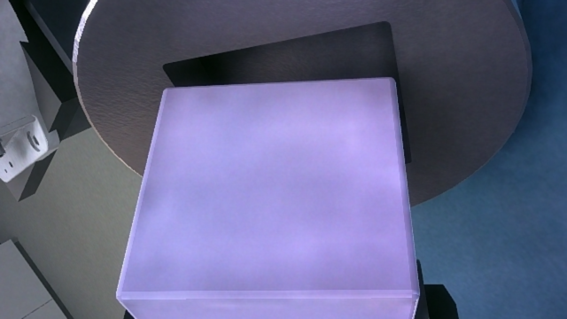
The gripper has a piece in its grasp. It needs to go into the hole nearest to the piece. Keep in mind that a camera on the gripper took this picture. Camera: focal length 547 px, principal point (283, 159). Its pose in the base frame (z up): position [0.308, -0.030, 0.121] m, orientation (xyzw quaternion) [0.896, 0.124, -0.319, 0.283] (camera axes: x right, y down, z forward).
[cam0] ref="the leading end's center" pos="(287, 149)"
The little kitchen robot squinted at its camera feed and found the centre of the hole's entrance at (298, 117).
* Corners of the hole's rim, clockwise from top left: (160, 63), (389, 20), (412, 162), (235, 184)
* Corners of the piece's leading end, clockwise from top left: (162, 84), (395, 74), (384, 199), (209, 203)
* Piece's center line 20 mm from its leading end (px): (284, 216)
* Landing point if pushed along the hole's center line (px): (288, 127)
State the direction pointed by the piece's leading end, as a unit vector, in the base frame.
[-0.59, 0.30, -0.75]
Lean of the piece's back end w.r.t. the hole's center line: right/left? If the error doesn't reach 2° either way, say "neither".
neither
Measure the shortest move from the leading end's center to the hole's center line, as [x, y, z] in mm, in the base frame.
[2.7, 3.8, -0.6]
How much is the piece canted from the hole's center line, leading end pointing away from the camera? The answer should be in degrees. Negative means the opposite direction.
0
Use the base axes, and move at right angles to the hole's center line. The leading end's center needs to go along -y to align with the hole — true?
No
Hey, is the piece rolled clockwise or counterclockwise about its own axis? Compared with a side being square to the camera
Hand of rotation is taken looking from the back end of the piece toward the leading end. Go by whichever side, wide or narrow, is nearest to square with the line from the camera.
Counterclockwise
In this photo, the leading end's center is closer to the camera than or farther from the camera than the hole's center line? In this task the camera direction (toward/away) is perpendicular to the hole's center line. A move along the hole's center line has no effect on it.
Farther
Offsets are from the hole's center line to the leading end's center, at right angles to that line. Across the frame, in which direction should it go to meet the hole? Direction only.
right
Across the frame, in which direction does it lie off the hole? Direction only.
left
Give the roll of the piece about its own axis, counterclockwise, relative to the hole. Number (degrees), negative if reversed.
-10
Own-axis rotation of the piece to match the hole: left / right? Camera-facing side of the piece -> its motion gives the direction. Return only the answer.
Left
